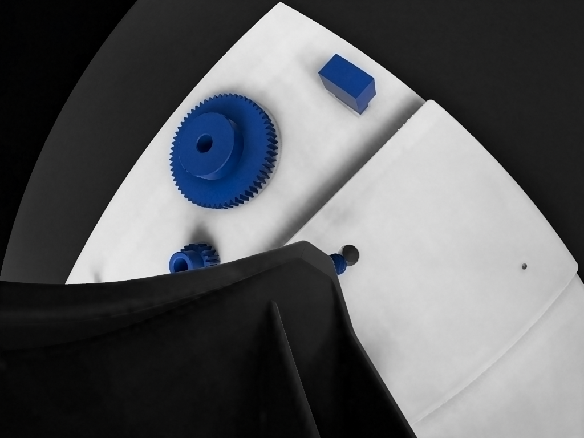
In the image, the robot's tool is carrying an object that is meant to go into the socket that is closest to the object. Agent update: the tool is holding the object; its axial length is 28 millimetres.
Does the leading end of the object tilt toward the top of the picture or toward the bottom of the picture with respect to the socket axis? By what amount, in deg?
Hard to tell from this view: somewhere between 43 deg up and 40 deg down. A closer look or another angle would help.
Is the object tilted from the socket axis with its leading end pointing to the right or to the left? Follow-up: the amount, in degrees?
Unclear from this view: probably between 3 deg left and 81 deg right. A closer look or another angle would help.
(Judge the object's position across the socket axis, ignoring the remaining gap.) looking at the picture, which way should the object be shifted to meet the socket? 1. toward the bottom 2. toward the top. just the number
2
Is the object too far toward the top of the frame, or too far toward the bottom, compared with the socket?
Too far toward the bottom
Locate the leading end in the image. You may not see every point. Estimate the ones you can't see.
(336, 264)
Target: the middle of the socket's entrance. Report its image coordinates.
(348, 255)
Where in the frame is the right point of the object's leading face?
(346, 264)
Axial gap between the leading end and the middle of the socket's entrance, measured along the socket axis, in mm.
Can't tell exactly when looking along the axis: roughly 6 to 20 mm. A side view would help.
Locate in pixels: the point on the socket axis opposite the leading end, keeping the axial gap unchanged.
(343, 258)
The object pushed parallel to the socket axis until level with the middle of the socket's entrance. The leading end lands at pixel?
(342, 260)
